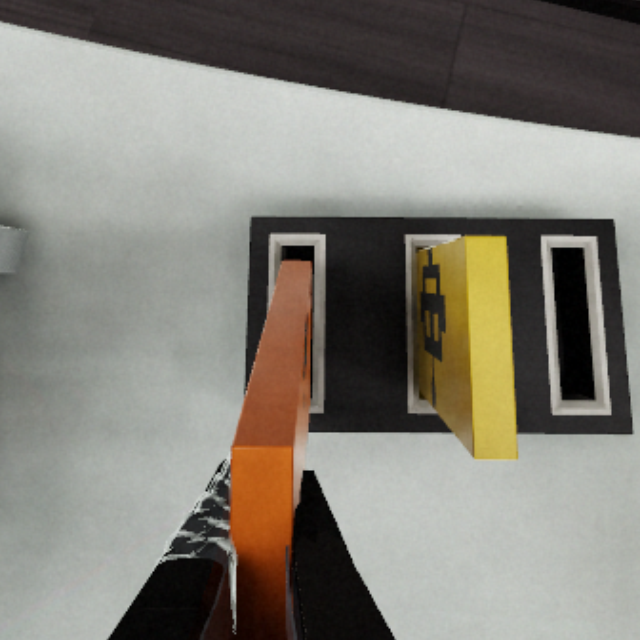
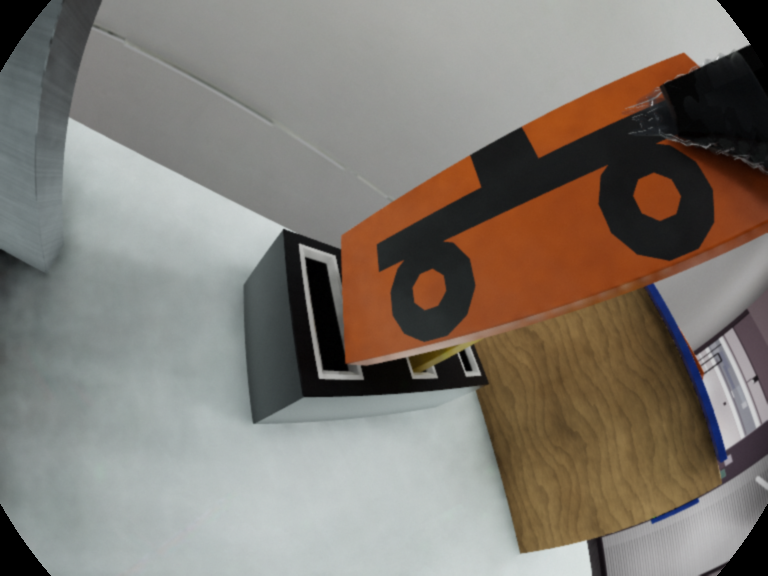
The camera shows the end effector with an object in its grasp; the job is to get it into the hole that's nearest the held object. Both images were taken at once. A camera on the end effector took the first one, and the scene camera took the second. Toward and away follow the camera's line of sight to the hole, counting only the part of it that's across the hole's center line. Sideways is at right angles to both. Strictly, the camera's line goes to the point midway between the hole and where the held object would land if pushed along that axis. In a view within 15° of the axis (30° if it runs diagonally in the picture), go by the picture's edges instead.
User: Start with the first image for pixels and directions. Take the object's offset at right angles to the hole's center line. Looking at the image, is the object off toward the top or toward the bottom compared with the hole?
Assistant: It's off toward the bottom of the image.

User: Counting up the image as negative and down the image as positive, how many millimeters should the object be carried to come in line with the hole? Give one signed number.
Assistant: -3 mm

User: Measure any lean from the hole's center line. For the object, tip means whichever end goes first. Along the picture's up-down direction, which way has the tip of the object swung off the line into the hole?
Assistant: Upward

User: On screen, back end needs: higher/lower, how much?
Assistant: Higher, 14°
